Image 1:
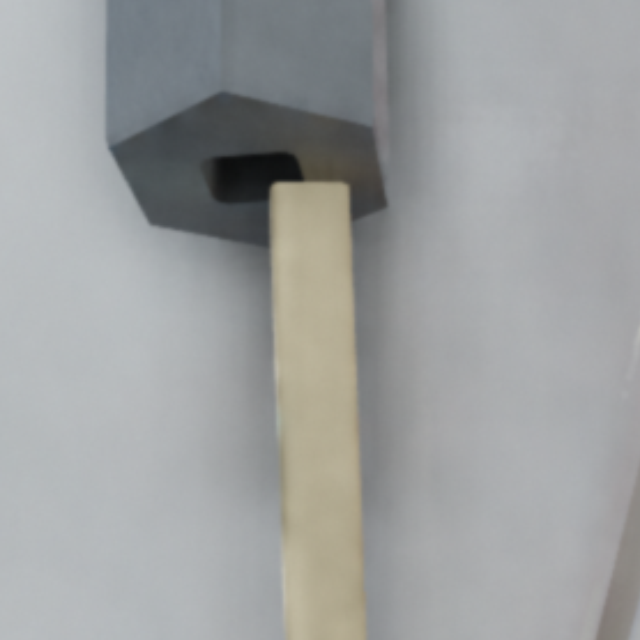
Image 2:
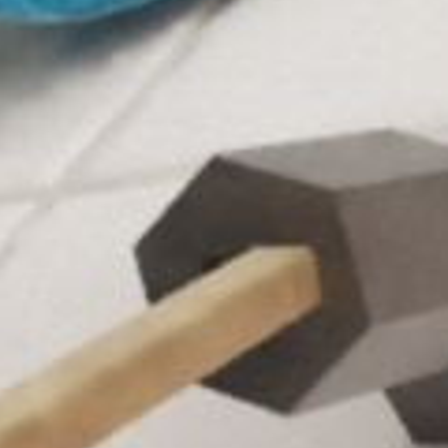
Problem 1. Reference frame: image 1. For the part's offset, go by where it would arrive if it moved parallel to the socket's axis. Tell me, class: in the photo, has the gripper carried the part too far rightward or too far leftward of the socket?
It has carried it too far rightward.

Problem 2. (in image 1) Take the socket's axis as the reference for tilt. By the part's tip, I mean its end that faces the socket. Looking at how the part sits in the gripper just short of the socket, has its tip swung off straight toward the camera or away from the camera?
Its tip has swung 9° toward the camera.

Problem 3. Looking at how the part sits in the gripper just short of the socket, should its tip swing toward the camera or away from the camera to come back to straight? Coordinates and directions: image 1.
Its tip should swing 9° away from the camera.

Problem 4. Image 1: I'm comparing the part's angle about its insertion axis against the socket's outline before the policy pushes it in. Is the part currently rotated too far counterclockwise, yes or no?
No.

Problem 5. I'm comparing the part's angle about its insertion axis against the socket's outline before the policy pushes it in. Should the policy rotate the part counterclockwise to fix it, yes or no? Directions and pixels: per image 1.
Yes.
